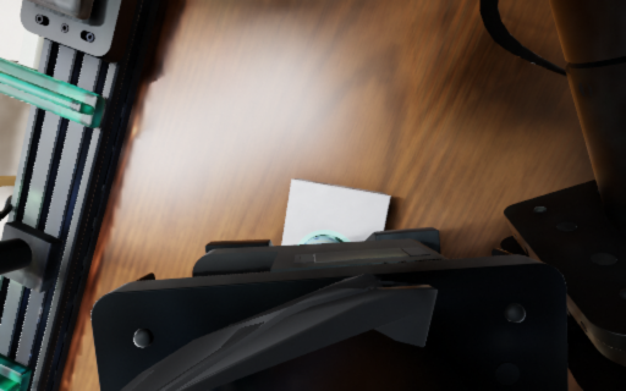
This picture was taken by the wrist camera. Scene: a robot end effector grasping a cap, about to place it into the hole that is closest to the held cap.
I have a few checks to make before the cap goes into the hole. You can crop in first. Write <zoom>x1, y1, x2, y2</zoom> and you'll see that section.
<zoom>260, 200, 390, 330</zoom>
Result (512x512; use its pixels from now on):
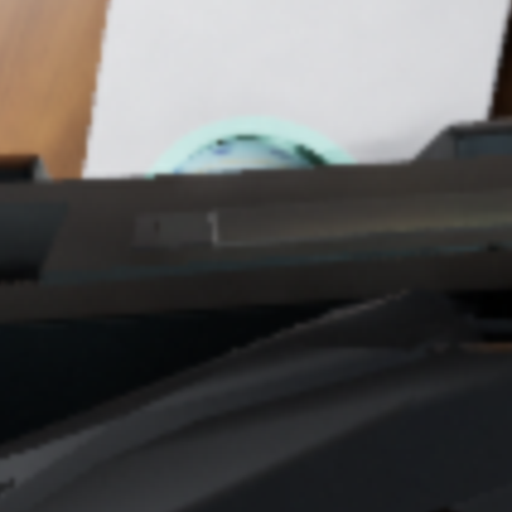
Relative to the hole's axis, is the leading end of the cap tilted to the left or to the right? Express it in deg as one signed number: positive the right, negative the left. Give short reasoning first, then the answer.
Leading end at [245, 241]
10 mm back along its center line: [246, 264]
If it were straight, that would be at [239, 264]
The difference has a component of 6.8 px to the right
At about 6.56 px/mm, that's 6.8 / 6.56 = 1.0 mm
Its back end leans asin(1.0 / 10) = 6° that way, so its leading end points to the left
Answer: -6
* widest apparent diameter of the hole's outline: 223 px
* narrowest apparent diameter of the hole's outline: 211 px
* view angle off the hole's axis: 21 degrees
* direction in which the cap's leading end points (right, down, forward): [0.01, -0.10, 1.00]
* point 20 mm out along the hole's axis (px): [247, 292]
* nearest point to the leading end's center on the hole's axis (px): [255, 252]
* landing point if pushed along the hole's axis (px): [247, 232]
